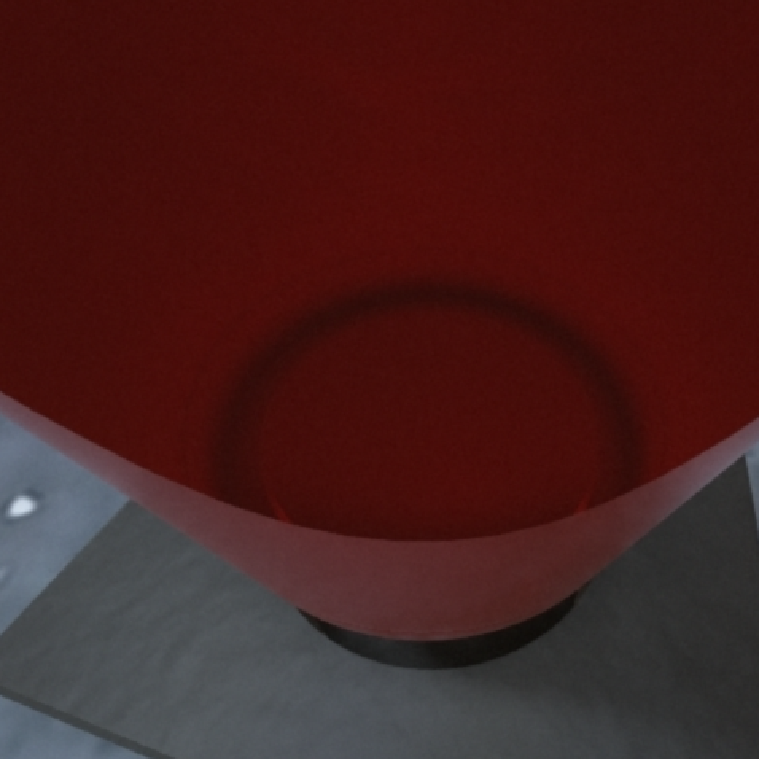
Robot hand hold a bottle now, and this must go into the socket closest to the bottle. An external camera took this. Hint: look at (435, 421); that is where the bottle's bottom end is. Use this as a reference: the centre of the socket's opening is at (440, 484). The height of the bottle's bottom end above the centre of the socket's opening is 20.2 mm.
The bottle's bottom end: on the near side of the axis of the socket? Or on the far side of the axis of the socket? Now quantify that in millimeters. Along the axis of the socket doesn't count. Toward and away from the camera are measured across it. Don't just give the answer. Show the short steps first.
Bottom at (435, 421), socket at (440, 484)
Gap along the axis ≈ 20.2 mm
Pushed straight in, it lands at (441, 488)
Its miss has a component of 4.0 px to the near side
Scale that way ≈ 4.14 px/mm
Offset = 4.0 / 4.14 = 1.0 mm
So: near side, 1.0 mm
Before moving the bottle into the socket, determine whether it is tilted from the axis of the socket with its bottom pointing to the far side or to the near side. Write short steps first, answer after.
Bottom at (435, 421)
30 mm back along its center line: (431, 246)
If it were straight, that would be at (418, 228)
The difference has a component of 15.8 px to the near side
At about 4.44 px/mm, that's 15.8 / 4.44 = 3.6 mm
Its top leans asin(3.6 / 30) = 7° that way, so its bottom points to the far side
So: far side
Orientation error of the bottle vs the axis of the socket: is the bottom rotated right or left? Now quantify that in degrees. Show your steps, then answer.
Bottom at (435, 421)
30 mm back along its center line: (431, 246)
If it were straight, that would be at (418, 228)
The difference has a component of 11.9 px right
At about 9.75 px/mm, that's 11.9 / 9.75 = 1.2 mm
Its top leans asin(1.2 / 30) = 2° that way, so its bottom points left
So: left, 2°
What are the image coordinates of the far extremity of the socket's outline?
(431, 375)
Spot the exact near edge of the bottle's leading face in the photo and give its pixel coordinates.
(453, 639)
